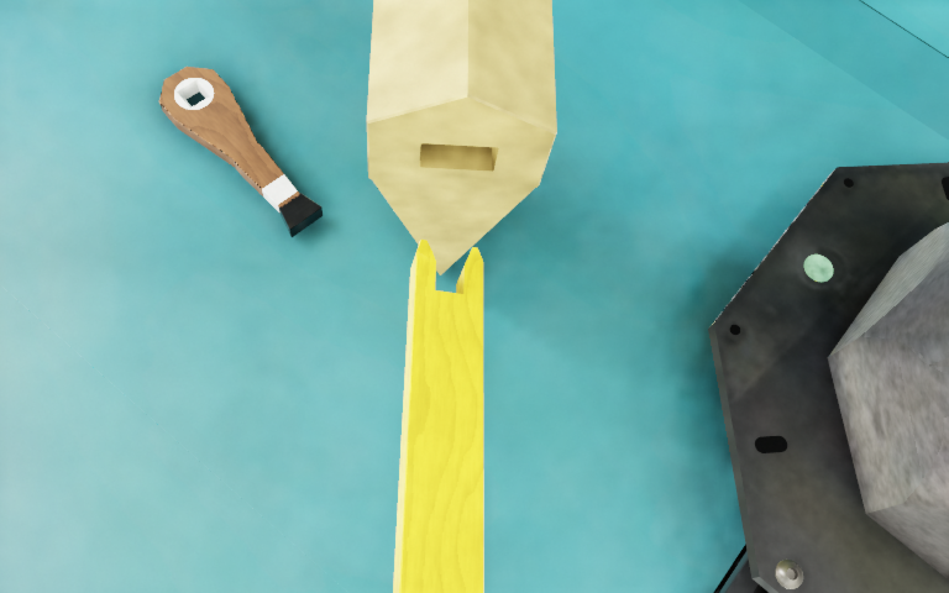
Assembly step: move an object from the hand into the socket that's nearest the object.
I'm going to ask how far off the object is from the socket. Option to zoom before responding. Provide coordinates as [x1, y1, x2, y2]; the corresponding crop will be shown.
[100, 100, 550, 550]
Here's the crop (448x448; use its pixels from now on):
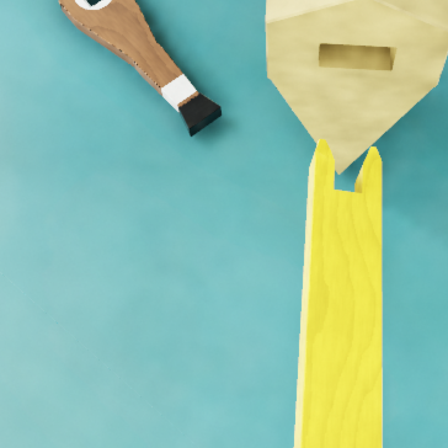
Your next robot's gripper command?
Swing the object's back end 11° farther from the camera, pivoting on its leading end. Twist it 8° counterclockwise, as seen from its back end. Move the object 2.7 mm right and 2.3 mm farther from the camera. Then slide it straight in.
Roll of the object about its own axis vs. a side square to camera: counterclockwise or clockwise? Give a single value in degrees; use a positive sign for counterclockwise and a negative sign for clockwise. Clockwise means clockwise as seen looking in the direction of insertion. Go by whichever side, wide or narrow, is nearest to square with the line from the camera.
-12
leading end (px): (345, 149)
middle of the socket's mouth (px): (356, 57)
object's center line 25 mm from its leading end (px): (343, 228)
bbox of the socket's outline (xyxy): [317, 43, 397, 70]
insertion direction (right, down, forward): [0.00, -0.92, 0.38]
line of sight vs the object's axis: 54°
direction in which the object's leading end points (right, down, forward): [0.00, -0.84, 0.55]
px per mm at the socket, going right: 3.5
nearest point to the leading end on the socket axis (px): (355, 153)
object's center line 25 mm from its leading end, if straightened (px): (344, 236)
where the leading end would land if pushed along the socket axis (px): (347, 52)
